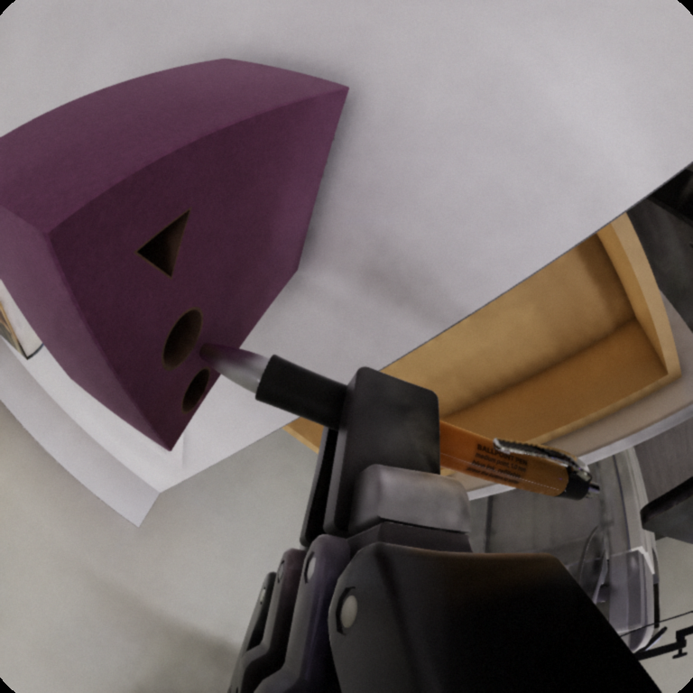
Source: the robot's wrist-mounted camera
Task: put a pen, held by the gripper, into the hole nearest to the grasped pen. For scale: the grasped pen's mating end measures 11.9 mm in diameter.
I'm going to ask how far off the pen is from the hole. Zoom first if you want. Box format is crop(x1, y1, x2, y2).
crop(110, 210, 390, 490)
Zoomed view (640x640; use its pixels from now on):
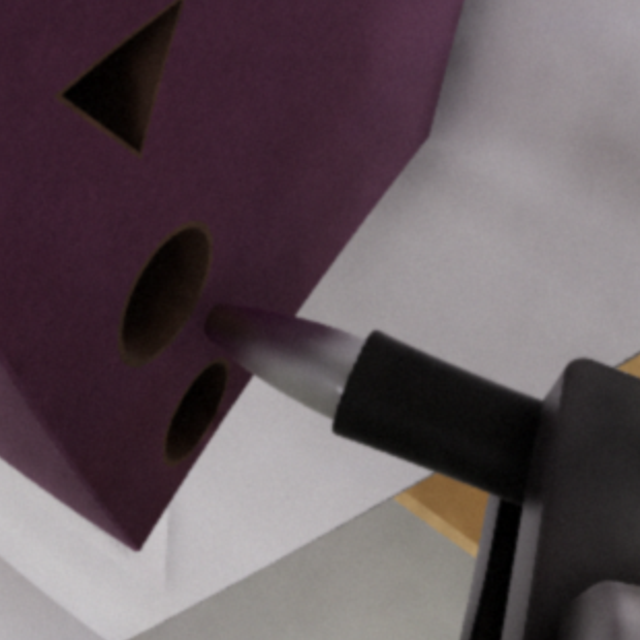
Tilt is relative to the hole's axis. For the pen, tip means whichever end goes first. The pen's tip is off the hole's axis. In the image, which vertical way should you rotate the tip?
Up
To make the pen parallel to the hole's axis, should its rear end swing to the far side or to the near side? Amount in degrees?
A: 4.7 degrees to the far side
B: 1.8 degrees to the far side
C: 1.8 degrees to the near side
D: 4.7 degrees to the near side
D
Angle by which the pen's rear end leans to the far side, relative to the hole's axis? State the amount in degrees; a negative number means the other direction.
4.7
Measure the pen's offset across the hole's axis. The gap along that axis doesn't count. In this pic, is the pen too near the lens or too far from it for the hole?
Too far
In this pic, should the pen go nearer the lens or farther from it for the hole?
Nearer
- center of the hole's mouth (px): (167, 294)
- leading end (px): (210, 318)
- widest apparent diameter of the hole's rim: 145 px
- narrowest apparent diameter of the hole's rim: 60 px
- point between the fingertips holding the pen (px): (620, 447)
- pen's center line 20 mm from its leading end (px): (379, 391)
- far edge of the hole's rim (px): (191, 308)
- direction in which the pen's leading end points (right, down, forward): [-0.92, -0.38, -0.11]
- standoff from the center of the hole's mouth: 1.7 mm
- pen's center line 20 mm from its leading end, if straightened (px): (371, 405)
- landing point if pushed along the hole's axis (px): (197, 311)
